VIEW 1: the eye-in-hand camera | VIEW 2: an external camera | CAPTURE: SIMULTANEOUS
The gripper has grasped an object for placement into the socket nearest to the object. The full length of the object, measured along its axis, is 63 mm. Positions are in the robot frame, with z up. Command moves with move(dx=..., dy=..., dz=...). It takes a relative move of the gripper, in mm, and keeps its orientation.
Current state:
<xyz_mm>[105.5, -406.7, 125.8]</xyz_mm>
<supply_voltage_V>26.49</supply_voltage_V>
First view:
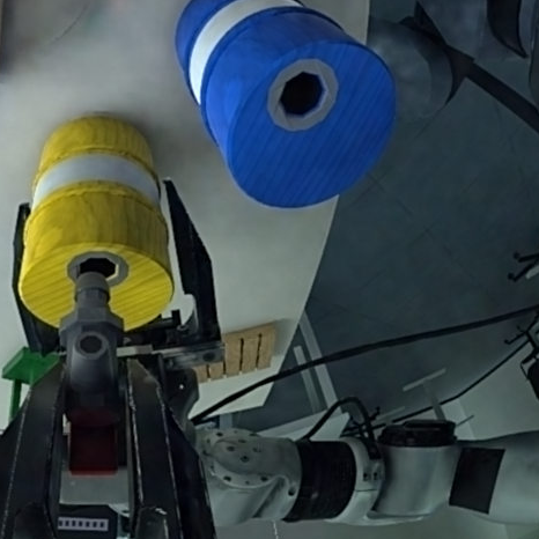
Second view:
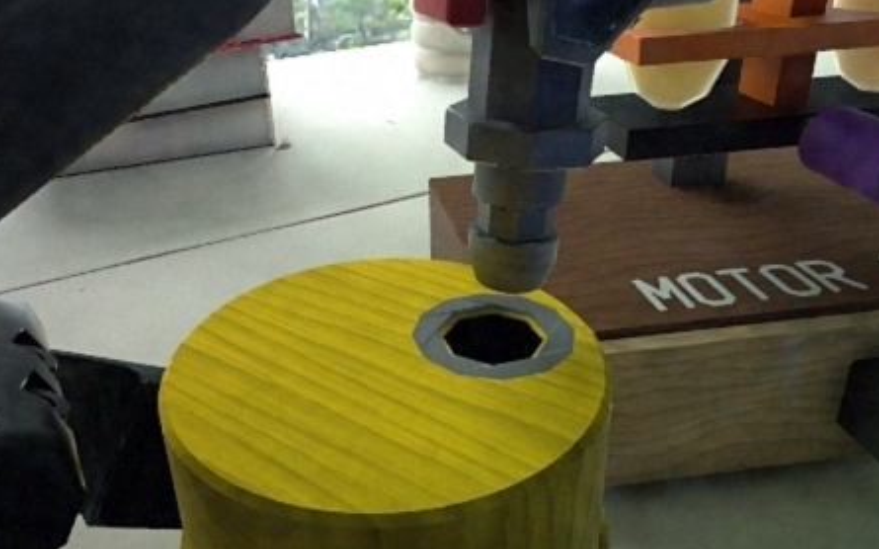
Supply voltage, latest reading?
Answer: 26.49 V

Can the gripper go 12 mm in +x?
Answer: move(dx=12.0, dy=0.0, dz=0.0)

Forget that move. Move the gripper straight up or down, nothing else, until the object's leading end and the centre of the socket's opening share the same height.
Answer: move(dx=0.0, dy=0.0, dz=-6.9)
